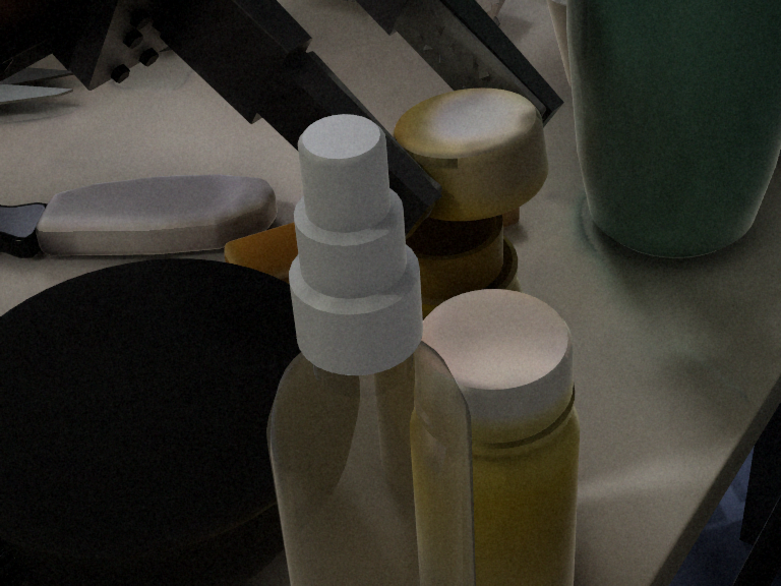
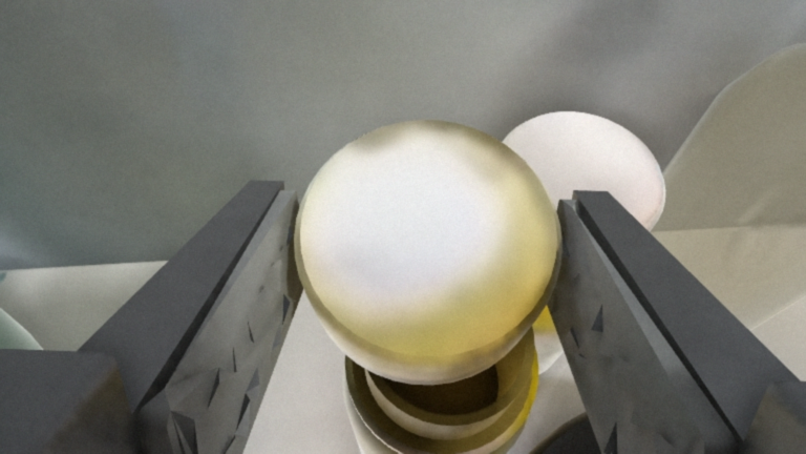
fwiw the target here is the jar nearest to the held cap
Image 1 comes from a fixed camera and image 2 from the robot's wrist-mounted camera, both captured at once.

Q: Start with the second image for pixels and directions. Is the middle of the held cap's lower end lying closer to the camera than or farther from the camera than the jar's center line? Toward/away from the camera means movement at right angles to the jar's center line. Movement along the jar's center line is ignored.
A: farther

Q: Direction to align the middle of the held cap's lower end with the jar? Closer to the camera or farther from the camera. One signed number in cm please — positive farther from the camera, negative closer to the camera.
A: -0.50

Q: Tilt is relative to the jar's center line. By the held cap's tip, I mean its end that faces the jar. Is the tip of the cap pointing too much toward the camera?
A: No

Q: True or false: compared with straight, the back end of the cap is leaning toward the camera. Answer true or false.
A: true

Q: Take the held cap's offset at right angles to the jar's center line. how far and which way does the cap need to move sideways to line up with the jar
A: 5.0 mm right

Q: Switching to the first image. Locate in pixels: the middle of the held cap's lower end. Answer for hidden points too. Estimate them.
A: [473, 181]

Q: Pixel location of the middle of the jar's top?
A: [442, 221]

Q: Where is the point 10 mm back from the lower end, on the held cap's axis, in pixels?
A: [467, 140]

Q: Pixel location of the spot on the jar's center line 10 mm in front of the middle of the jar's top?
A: [440, 184]

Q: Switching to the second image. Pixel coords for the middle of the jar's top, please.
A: [447, 334]

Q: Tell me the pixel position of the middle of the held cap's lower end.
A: [424, 267]

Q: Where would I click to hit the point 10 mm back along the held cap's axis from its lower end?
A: [426, 240]

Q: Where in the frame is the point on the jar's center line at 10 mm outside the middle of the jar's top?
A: [454, 308]

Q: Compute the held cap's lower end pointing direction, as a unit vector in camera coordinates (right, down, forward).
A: [0.00, 0.40, 0.92]

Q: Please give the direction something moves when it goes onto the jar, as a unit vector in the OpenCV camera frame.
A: [-0.01, 0.53, 0.85]

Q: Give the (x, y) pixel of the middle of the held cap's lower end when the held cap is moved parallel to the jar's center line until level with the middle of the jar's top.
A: [420, 298]

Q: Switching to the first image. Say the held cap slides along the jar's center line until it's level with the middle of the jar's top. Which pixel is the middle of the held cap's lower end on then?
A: [474, 221]
